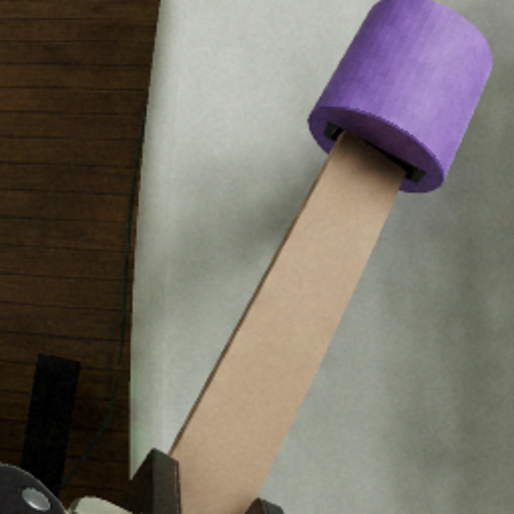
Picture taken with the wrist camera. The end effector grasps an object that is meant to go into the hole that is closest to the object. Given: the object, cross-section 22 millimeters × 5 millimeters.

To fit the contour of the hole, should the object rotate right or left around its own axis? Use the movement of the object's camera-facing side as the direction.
Left
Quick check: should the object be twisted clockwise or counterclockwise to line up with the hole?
counterclockwise
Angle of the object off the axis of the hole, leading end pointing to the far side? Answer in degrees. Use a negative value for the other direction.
12
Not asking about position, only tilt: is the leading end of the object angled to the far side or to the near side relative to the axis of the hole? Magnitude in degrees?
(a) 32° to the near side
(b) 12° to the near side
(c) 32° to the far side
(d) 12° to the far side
d
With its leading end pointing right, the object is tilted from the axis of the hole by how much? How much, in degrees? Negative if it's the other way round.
-1
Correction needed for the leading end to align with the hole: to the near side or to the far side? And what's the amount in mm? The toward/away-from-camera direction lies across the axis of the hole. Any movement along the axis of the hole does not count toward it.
Far side, 2.8 mm
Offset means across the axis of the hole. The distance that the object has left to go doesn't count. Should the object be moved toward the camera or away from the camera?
away from the camera
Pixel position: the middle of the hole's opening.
(373,153)
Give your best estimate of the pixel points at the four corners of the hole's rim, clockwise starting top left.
(335,126), (418,169), (409,179), (330,138)
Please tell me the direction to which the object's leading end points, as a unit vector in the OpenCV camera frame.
[0.39, -0.74, 0.55]
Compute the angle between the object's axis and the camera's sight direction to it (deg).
54°
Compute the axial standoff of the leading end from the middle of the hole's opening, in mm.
1.4 mm
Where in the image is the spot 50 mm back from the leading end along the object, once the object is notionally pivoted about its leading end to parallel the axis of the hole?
(293,308)
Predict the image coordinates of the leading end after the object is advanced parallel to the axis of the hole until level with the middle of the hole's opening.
(375,149)
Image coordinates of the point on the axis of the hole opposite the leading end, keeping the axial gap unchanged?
(371,157)
